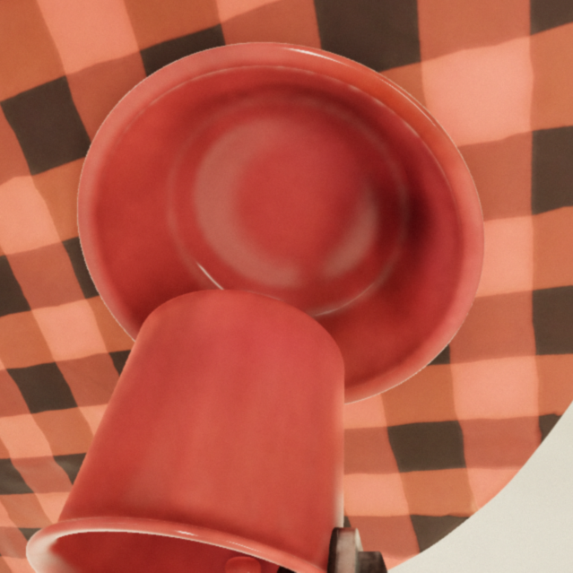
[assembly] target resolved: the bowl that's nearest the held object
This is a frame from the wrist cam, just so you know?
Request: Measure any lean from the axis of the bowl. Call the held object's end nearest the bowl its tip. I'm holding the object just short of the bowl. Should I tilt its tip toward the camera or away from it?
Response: Away from the camera.
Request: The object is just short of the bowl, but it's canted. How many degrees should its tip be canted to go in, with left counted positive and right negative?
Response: -6°
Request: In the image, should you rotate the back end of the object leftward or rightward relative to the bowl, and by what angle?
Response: Leftward, 6°
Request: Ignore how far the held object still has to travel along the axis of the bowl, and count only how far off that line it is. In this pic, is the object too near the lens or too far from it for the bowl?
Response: Too far
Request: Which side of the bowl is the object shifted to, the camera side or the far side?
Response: The far side, 32.5 mm.
